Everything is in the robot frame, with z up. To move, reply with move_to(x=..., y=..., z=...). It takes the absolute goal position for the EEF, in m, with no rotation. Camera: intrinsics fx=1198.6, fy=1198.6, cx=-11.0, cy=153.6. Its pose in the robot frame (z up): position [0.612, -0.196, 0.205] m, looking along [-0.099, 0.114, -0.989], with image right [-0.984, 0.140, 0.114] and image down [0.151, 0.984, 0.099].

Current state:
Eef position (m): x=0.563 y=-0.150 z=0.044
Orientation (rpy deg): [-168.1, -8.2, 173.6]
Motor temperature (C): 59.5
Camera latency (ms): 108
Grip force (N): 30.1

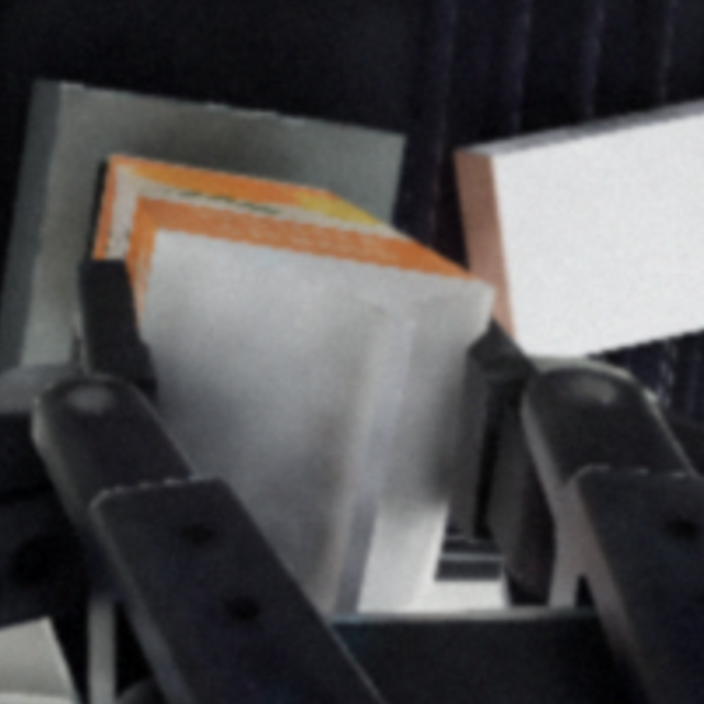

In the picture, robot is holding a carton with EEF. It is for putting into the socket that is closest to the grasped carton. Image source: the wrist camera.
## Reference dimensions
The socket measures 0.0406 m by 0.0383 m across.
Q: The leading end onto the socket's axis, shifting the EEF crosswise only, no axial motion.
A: move_to(x=0.563, y=-0.148, z=0.044)

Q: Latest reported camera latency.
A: 108 ms
